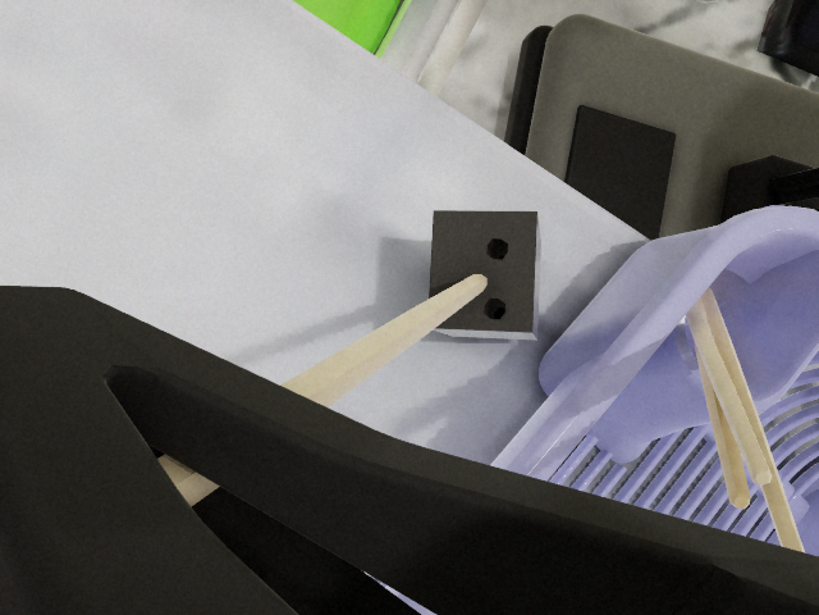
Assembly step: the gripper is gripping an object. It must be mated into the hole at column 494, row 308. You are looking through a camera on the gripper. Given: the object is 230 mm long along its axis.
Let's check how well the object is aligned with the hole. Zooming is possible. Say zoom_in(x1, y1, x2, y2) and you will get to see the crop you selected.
zoom_in(420, 220, 550, 350)
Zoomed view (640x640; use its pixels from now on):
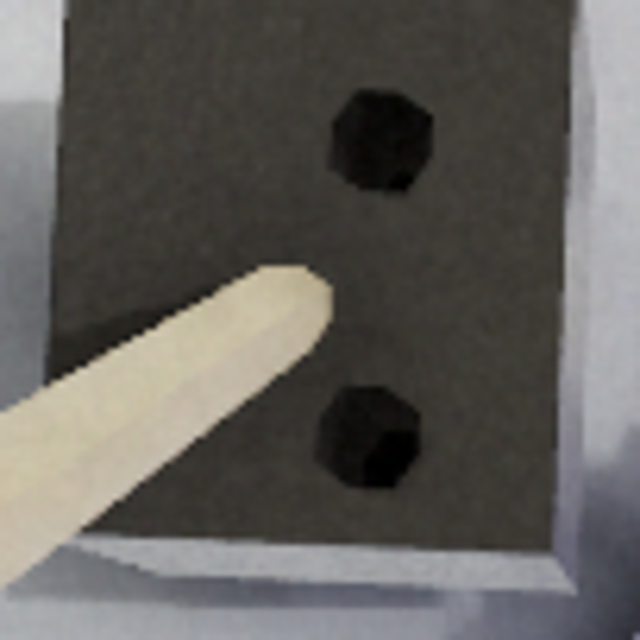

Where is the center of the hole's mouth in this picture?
(367, 437)

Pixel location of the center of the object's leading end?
(289, 306)

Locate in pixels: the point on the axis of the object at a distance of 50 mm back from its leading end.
(166, 388)

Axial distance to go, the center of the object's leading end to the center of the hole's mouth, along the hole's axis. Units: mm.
Can't tell exactly when looking along the axis: about 0 to 14 mm. A side view would settle it.

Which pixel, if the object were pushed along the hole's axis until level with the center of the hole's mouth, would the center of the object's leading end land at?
(300, 319)

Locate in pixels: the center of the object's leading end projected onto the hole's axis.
(358, 428)

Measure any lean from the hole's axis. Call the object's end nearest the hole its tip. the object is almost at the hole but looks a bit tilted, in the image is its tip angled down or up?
its tip is angled up.

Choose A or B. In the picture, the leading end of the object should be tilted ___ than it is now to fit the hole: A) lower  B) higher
A

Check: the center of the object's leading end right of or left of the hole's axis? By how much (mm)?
left, 4.6 mm

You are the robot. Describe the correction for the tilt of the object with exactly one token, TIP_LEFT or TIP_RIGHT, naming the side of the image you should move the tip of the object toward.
TIP_LEFT

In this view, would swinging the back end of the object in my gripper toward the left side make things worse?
Yes

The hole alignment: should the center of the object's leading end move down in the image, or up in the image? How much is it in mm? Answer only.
down, 8.3 mm

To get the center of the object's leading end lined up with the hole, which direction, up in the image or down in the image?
down

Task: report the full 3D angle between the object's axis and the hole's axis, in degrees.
12 degrees
